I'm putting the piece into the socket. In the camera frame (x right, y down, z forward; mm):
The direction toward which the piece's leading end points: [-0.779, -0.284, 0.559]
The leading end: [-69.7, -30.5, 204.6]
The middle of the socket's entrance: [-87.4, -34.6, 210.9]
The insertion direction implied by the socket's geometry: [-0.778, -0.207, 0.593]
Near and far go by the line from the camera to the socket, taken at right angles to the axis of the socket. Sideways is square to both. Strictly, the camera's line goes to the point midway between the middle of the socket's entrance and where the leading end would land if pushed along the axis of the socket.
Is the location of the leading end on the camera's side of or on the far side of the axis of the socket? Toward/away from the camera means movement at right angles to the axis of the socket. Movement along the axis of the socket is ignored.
far side

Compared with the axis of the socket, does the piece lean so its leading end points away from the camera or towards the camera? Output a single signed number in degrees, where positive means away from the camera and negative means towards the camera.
-2

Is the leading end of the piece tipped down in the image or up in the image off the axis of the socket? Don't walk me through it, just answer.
up
